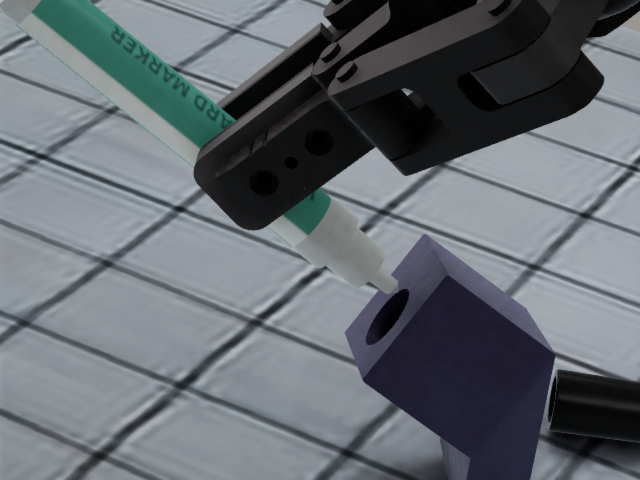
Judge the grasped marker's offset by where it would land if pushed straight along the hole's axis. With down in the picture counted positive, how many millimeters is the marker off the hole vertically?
-6.1 mm
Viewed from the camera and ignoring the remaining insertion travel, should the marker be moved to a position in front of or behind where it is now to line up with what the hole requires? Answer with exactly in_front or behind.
behind
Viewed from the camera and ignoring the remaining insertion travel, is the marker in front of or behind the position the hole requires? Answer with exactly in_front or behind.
in_front
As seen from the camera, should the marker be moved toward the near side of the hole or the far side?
far
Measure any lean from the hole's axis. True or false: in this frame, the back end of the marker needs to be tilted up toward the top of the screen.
False
